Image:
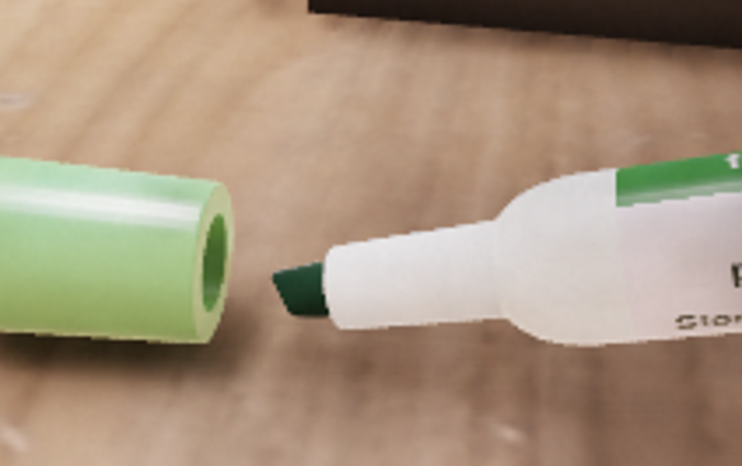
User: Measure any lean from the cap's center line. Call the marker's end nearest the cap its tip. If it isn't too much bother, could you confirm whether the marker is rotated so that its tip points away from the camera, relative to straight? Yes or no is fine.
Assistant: Yes
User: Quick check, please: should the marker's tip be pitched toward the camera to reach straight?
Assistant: Yes
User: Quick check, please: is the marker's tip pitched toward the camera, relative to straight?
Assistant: No
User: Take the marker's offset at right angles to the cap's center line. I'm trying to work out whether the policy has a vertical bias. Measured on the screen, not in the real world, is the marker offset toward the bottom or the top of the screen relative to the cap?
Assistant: Bottom
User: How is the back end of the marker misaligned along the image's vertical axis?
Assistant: Tilted up
